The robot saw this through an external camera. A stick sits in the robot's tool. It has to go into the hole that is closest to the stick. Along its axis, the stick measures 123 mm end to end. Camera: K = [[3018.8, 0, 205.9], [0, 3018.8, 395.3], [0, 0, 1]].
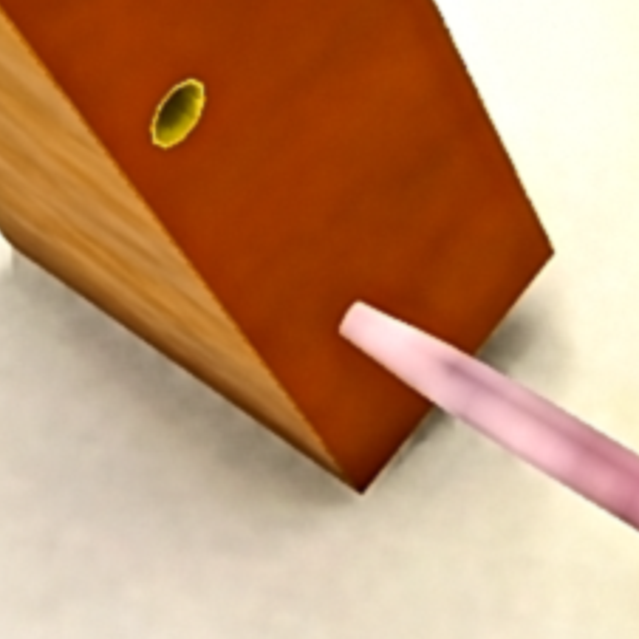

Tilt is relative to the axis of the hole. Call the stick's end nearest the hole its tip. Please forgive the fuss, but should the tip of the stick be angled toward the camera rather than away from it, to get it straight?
No
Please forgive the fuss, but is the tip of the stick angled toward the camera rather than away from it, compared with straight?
Yes
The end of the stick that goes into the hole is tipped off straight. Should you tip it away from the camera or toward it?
away
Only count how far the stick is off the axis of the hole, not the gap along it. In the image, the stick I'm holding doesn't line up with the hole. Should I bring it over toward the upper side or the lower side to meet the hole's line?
upper
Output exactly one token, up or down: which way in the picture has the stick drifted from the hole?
down
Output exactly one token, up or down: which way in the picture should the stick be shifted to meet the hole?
up
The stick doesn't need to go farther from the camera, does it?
Yes, it does.
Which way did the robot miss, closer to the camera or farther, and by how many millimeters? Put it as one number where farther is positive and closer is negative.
-3 mm
